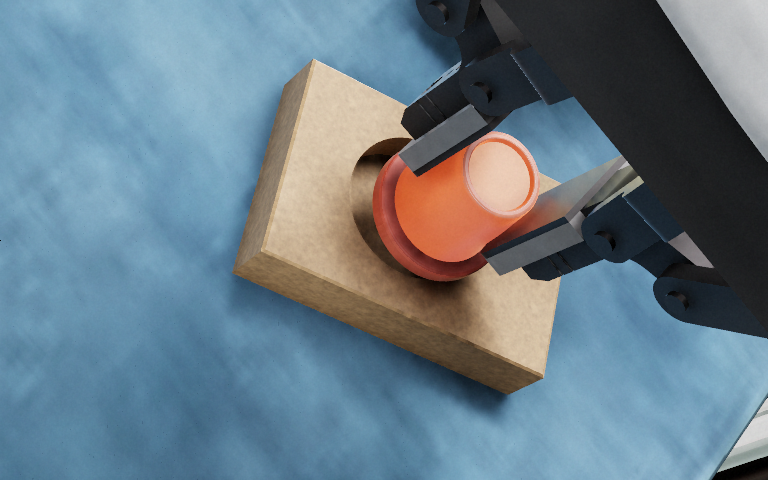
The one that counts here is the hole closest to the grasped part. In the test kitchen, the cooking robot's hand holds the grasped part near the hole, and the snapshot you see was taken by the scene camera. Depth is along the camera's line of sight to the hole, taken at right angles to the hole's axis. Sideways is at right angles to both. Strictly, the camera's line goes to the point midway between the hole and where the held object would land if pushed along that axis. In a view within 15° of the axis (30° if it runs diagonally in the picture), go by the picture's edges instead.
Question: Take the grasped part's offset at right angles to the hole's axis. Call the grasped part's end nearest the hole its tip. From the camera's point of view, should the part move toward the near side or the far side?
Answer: Toward the near side.
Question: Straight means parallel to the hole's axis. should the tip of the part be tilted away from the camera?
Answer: no
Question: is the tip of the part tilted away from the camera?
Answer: yes
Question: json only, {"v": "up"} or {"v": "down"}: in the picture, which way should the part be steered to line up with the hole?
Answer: {"v": "up"}
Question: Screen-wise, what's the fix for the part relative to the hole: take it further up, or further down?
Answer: Take it further up on the screen.
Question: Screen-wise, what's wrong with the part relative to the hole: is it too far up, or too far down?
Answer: It's too far down on the screen.
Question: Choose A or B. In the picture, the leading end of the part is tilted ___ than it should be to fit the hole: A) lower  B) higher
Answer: B
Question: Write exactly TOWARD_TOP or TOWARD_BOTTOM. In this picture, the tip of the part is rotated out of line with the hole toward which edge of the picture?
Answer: TOWARD_TOP
